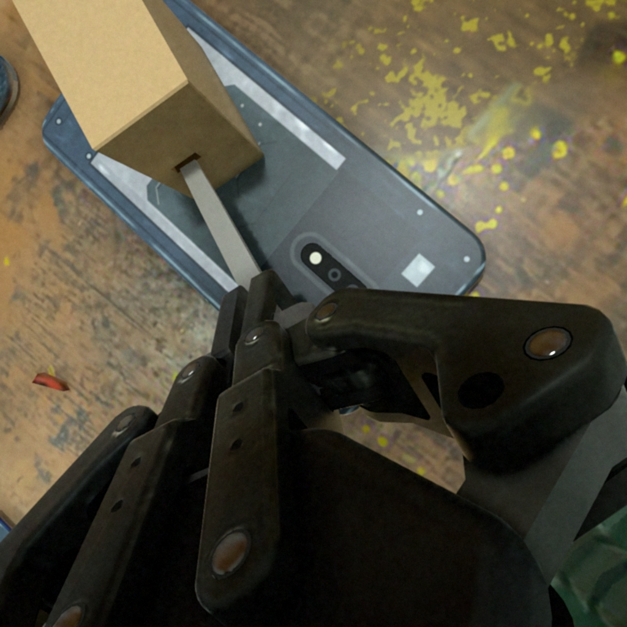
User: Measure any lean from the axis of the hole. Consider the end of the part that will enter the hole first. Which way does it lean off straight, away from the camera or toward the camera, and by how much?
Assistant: Toward the camera, 3°
